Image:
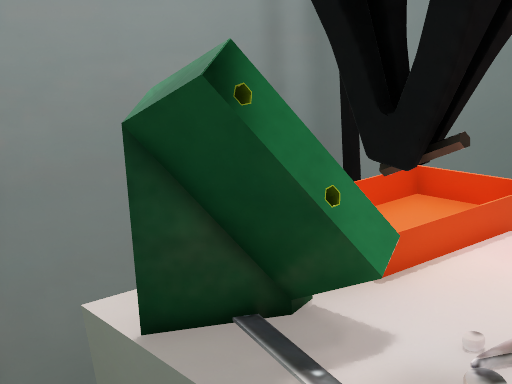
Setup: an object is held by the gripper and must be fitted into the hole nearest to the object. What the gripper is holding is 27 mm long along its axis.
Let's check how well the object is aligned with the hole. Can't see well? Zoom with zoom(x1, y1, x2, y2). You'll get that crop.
zoom(240, 50, 480, 290)
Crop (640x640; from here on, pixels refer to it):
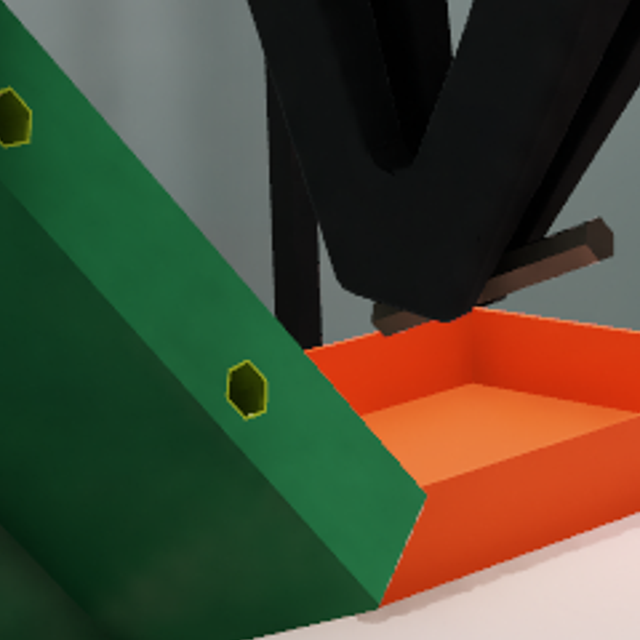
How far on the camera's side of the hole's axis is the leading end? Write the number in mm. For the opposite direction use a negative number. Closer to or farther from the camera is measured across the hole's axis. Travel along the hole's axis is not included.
0.2
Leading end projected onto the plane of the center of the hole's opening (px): (239, 371)
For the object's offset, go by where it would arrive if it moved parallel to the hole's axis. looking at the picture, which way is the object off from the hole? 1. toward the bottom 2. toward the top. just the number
2
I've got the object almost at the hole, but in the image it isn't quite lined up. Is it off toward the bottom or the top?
top
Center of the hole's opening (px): (247, 390)
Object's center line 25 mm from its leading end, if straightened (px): (587, 244)
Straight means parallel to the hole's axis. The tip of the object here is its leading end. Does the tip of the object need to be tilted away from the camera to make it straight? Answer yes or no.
no
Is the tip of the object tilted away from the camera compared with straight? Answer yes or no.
yes
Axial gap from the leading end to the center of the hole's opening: 21.0 mm
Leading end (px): (385, 318)
